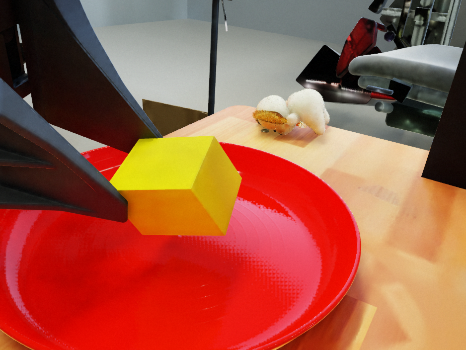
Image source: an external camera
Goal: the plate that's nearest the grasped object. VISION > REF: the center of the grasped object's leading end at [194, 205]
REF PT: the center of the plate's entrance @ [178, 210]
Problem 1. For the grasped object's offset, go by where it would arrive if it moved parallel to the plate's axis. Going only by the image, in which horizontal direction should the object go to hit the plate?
Leftward
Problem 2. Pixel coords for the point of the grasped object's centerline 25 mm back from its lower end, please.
[181, 162]
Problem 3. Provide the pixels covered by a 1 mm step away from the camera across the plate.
1.1
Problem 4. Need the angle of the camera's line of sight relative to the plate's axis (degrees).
57.2°
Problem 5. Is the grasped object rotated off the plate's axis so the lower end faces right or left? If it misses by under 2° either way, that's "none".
right
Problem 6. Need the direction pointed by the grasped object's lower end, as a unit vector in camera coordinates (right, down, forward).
[0.15, 0.82, 0.56]
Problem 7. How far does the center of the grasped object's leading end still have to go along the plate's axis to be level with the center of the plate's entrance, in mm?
10.5 mm
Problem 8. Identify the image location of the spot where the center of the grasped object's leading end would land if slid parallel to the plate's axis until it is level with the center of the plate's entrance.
[194, 223]
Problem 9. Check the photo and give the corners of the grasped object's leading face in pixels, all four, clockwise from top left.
[169, 179], [242, 178], [225, 236], [140, 235]
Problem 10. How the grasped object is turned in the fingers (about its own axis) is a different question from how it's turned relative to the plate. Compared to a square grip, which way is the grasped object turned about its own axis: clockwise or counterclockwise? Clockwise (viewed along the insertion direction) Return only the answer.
counterclockwise
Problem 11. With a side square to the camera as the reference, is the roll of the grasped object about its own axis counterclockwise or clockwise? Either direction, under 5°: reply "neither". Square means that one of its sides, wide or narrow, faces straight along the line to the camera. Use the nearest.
clockwise
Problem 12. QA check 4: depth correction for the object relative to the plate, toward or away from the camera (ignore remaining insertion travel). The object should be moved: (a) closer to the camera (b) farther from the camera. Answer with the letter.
b
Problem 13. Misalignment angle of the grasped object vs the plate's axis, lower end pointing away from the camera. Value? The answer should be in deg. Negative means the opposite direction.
7.1
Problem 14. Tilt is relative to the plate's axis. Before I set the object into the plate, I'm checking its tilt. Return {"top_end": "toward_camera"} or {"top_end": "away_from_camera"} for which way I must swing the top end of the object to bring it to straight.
{"top_end": "away_from_camera"}
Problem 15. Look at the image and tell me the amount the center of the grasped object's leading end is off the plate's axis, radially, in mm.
14.3 mm
